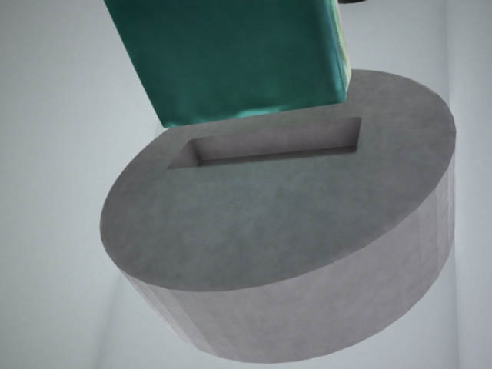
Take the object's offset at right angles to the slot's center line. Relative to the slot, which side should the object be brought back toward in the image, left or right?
Left

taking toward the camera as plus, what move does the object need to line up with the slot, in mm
+10.1 mm

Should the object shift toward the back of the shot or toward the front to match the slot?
Toward the front

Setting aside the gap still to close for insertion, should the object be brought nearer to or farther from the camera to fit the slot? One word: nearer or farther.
nearer
